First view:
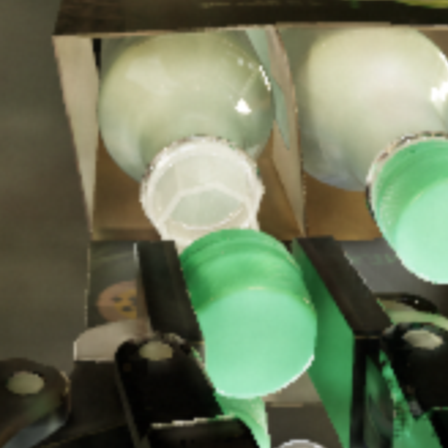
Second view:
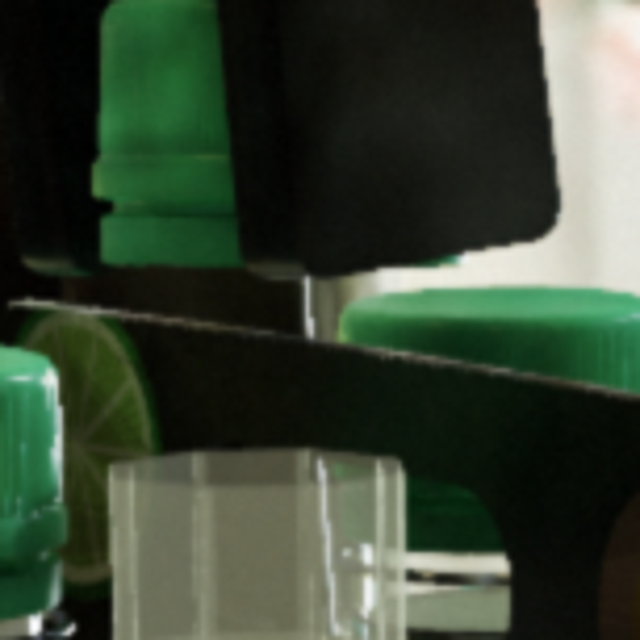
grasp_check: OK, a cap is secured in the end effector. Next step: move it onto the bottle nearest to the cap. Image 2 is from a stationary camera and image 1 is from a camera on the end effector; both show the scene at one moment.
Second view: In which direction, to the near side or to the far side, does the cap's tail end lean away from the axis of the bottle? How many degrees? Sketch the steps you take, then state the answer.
If it were straight, the cap would be seen about 84° from end-on
It's seen about 89° from end-on
Its tail end leans 89 - 84 = 5° to the far side, so its leading end points to the near side
Answer: 5 degrees to the far side

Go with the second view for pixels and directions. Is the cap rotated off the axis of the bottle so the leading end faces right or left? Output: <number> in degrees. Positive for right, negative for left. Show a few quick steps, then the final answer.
Leading end at [284, 265]
10 mm back along its center line: [285, 119]
If it were straight, that would be at [281, 119]
The difference has a component of 3.5 px right
At about 14.65 px/mm, that's 3.5 / 14.65 = 0.2 mm
Its tail end leans asin(0.2 / 10) = 1° that way, so its leading end points left
Answer: -1

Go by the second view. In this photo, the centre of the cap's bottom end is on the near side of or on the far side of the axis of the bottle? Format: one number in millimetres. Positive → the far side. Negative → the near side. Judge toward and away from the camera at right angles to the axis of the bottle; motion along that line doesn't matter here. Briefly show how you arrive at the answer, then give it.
The second view: leading end at [284, 265], bottle at [255, 468]
The first view: leading end at [231, 283], bottle at [208, 228]
Let g be the gap along the axis, d the offset away from the second view's camera, and s the offset to the right in the second view
s ≈ 2.2 mm
In the second view it looks 13.9 mm out along the axis: 0.99 g + 0.13 d = 13.9
In the first view it looks 2.3 mm across the axis (right is positive): 0.72 d - 0.7 s = 2.3
Solving: g = 13.3 mm, d = 5.3 mm
Answer: 5.3
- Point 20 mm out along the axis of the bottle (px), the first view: [218, 280]
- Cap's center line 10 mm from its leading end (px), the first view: [241, 315]
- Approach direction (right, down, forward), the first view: [0.01, -0.35, 0.94]
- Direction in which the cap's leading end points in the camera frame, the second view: [-0.01, 1.00, 0.00]
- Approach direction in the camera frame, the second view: [0.02, 1.00, 0.09]
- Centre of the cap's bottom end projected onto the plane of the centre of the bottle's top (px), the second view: [287, 457]
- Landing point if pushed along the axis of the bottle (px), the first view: [223, 248]

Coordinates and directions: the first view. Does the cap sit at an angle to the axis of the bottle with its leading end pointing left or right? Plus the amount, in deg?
3 degrees left

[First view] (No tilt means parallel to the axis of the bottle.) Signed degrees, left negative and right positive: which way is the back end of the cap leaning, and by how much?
+3°
